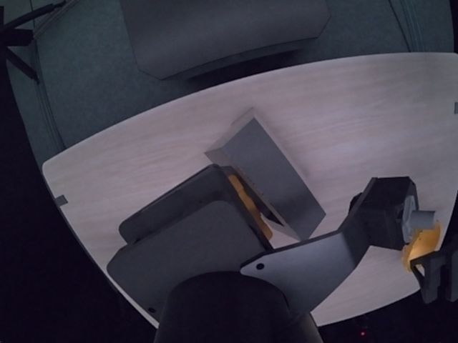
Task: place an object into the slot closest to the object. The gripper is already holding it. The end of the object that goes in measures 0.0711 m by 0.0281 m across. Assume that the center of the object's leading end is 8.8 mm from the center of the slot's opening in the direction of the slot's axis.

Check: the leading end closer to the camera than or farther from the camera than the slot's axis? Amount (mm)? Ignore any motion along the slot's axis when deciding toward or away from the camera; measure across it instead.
Hard to tell from this view: probably between 10 mm closer and 8 mm farther. I'd look again from closer, or from another side.
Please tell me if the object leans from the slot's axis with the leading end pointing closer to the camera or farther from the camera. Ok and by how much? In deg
farther, 16°
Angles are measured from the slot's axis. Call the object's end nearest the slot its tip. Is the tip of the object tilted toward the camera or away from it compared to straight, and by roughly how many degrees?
Away from the camera, 16°
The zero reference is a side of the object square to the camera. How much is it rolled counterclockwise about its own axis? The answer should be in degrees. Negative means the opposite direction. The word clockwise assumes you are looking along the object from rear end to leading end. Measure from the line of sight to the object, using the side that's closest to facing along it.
-24
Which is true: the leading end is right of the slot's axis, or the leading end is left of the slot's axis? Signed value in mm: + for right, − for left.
+3
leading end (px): (247, 205)
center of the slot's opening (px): (252, 196)
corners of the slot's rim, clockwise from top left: (218, 166), (231, 165), (285, 227), (267, 219)
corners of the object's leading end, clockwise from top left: (219, 176), (235, 172), (274, 234), (256, 231)
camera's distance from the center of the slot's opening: 19.4 cm
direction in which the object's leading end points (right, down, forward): [0.68, -0.55, 0.48]
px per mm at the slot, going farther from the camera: 0.2
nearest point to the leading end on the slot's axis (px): (245, 203)
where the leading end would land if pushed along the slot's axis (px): (253, 199)
